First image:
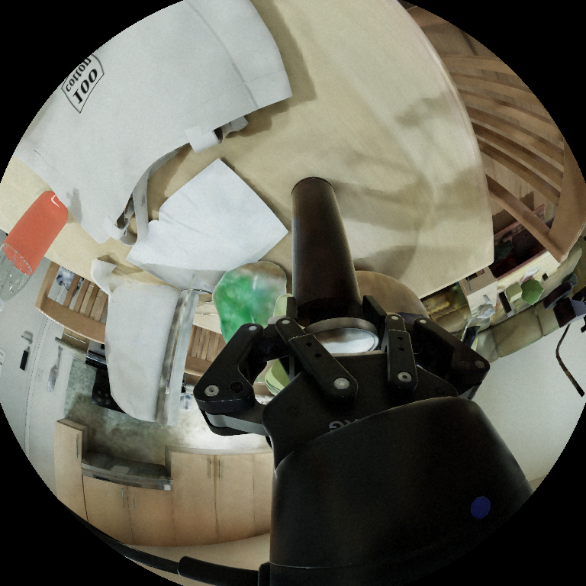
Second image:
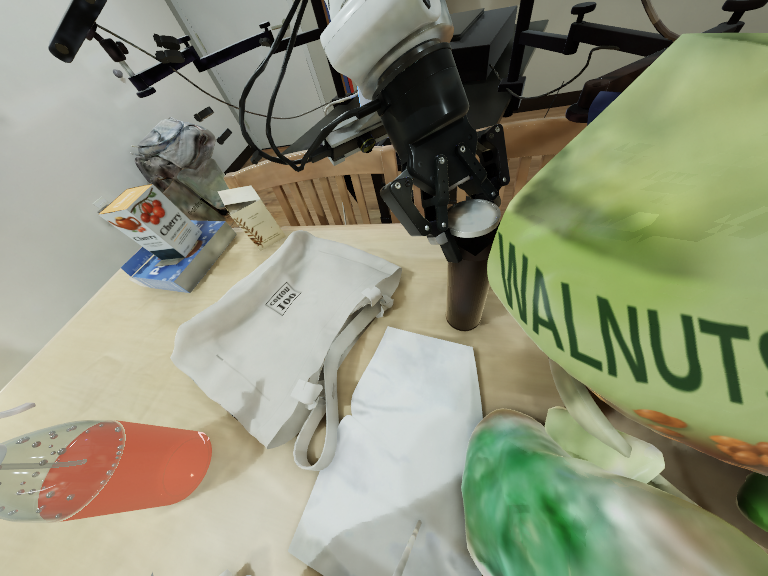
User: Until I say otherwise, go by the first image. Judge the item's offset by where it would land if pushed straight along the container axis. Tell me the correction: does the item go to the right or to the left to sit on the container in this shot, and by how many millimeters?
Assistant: To the left, 4.3 millimeters
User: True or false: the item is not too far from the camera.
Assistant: True
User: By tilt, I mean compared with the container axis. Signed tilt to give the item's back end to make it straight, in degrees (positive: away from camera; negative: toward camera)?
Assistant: +7°
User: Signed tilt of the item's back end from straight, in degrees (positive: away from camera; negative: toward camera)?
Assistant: -7°
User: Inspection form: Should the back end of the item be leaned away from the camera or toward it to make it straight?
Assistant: The back end should be leaned 7° away from the camera.
